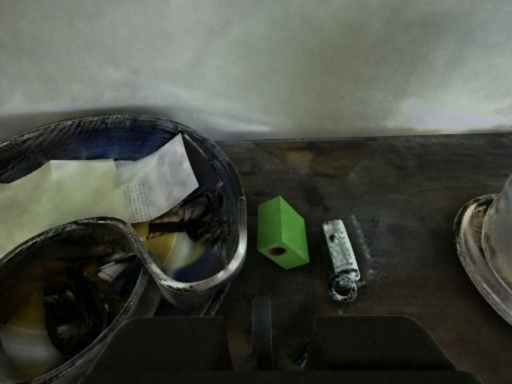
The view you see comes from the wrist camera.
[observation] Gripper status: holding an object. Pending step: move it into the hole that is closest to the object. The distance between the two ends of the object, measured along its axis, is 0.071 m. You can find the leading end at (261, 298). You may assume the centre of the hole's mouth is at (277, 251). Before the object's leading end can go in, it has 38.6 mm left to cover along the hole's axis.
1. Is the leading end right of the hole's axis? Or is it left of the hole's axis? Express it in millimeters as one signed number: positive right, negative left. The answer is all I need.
-11.3
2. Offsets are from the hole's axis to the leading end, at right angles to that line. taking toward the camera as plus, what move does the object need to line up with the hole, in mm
-9.5 mm
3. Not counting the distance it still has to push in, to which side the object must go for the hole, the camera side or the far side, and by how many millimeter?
To the far side, 9.5 mm.
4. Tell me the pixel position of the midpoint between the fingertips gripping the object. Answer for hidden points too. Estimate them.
(264, 357)
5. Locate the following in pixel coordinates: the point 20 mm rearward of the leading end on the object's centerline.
(261, 333)
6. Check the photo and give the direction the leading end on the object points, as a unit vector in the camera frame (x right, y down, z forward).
[0.01, -0.76, 0.64]
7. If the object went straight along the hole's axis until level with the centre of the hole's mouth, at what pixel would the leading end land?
(262, 245)
